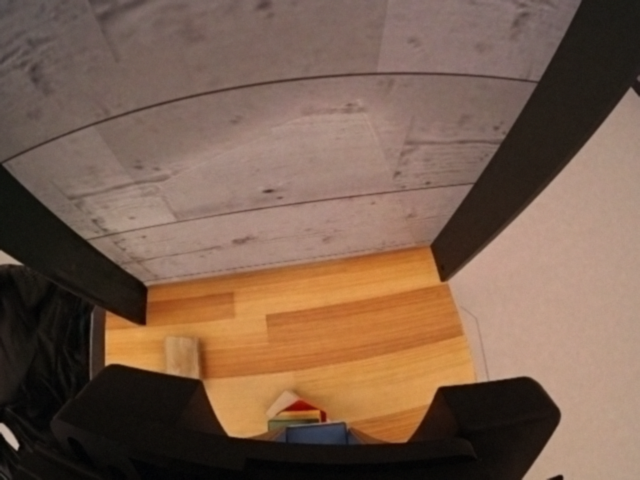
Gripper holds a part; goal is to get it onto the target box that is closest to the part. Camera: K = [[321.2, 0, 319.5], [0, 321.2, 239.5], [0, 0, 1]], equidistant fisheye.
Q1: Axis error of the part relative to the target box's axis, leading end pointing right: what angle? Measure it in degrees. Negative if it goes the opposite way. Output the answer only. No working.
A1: -0.1

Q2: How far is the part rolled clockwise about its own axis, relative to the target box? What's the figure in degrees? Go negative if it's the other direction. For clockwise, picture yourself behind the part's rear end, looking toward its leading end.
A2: -1.9

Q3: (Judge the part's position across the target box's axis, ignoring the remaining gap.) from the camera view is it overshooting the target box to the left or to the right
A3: to the right

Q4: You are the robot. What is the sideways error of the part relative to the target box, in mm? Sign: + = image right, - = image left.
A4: +13 mm

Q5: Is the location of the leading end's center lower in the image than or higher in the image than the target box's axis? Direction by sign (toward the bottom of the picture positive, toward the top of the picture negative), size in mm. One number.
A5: 2

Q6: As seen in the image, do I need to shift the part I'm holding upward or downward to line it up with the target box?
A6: upward

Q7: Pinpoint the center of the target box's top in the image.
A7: (294, 443)

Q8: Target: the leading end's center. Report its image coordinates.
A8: (318, 449)

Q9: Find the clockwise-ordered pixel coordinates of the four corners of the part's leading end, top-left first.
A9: (288, 425), (341, 420), (347, 473), (293, 477)

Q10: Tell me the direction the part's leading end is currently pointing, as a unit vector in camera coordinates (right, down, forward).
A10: [-0.01, 0.52, 0.86]

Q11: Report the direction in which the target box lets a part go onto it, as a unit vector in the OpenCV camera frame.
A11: [-0.01, 0.42, 0.91]

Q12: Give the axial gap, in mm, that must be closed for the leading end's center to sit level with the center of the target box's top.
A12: Hard to tell when looking along the axis: probably 0 to 12 mm. A side view would settle it.

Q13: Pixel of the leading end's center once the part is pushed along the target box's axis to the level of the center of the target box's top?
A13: (317, 447)
